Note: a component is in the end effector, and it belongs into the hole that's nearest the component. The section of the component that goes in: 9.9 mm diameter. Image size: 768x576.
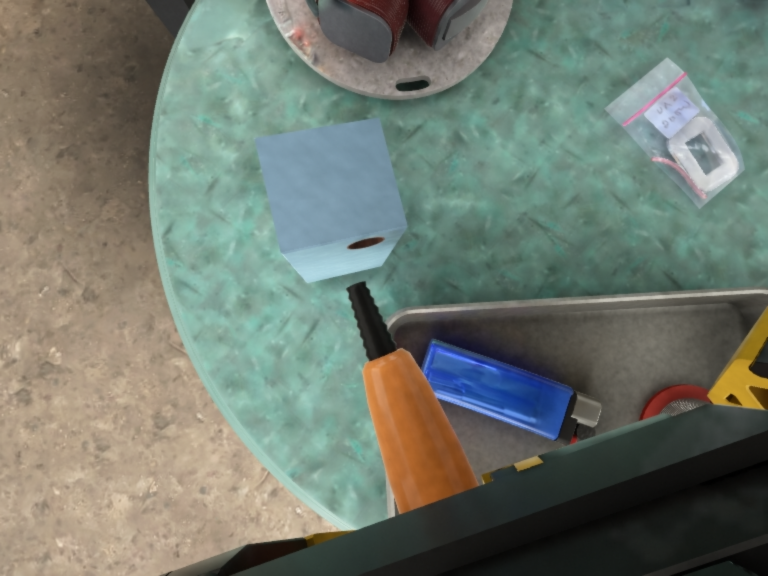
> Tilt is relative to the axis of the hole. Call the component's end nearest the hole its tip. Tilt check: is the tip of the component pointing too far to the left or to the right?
left
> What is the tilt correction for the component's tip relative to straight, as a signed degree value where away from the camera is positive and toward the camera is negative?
-5°
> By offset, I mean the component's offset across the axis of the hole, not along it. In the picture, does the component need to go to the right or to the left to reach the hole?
It needs to go to the right.
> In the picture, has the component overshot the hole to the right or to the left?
It has overshot to the left.
